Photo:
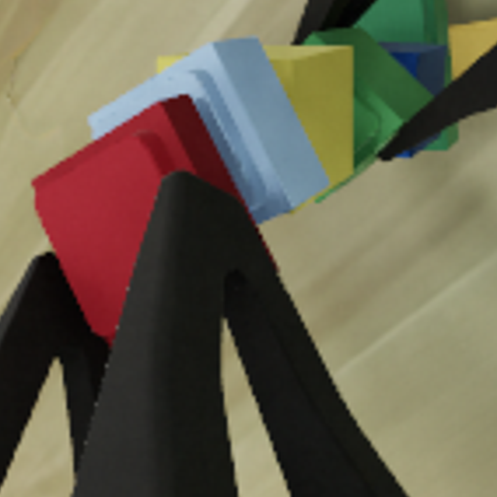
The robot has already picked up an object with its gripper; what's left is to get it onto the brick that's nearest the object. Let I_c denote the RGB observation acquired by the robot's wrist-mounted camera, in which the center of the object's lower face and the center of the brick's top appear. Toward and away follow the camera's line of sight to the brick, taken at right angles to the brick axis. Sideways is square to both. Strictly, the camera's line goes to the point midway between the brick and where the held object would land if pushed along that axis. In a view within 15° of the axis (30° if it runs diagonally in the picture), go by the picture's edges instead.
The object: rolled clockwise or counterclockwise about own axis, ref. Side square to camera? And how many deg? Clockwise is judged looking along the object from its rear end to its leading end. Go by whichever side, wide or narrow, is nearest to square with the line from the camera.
0 deg
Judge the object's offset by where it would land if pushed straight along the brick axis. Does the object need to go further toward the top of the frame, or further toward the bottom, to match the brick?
Further toward the top
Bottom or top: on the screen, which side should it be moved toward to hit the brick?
top
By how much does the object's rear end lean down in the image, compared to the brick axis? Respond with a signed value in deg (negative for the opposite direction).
1
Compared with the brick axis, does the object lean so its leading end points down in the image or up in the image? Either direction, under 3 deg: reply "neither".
neither
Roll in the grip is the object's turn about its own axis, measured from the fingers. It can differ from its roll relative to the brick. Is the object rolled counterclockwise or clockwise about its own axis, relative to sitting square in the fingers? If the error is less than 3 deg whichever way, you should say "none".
none
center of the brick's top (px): [167, 165]
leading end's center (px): [164, 215]
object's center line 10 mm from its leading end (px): [130, 232]
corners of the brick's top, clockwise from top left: [85, 128], [191, 63], [262, 209], [145, 259]
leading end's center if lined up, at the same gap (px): [154, 170]
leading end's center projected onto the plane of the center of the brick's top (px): [176, 209]
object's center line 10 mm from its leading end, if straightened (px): [130, 231]
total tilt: 1 deg
